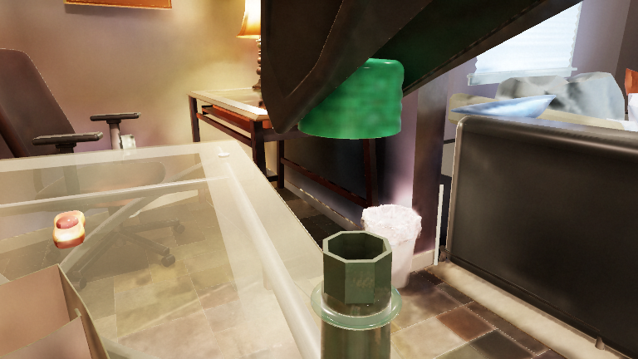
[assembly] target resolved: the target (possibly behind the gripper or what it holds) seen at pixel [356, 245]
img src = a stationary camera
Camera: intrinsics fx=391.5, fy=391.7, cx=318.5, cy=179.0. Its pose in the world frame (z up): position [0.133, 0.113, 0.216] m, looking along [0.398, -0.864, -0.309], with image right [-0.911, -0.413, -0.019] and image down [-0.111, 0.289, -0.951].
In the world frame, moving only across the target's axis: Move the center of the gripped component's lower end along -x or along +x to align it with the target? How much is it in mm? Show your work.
Move right ≈ 2.3 mm, along [-0.94, -0.33, 0.00]
Move farther from the camera ≈ 2.2 mm, along [0.33, -0.94, 0.00]
x: 2.3 × -0.94 + 2.2 × 0.33 = -1.4 mm
So: -x, 1.4 mm
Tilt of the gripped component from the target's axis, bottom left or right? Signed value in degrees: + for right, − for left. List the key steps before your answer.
Bottom at [348, 129]
10 mm back along its center line: [350, 88]
If it were straight, that would be at [349, 88]
The difference has a component of 1.0 px right
At about 4.12 px/mm, that's 1.0 / 4.12 = 0.2 mm
Its tail end leans asin(0.2 / 10) = 1° that way, so its bottom points left
So: -1
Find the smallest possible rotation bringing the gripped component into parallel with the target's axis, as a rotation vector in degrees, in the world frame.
[-1, 1, 0]
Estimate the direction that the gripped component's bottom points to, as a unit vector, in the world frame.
[0.02, 0.02, -1.00]
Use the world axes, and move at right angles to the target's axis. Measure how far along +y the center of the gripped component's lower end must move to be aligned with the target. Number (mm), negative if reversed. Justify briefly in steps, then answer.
Move right ≈ 2.3 mm, along [-0.94, -0.33, 0.00]
Move farther from the camera ≈ 2.2 mm, along [0.33, -0.94, 0.00]
y: 2.3 × -0.33 + 2.2 × -0.94 = -2.8 mm
So: -2.8
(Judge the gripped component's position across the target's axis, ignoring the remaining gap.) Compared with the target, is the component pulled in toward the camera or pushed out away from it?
Pulled in
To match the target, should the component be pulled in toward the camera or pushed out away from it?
Pushed out
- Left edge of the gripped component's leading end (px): [298, 127]
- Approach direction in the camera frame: [0.02, 0.95, 0.31]
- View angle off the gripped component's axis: 80 degrees
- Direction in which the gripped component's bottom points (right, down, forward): [-0.01, 0.95, 0.30]
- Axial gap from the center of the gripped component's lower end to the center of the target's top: 33.6 mm
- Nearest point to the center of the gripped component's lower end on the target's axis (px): [357, 127]
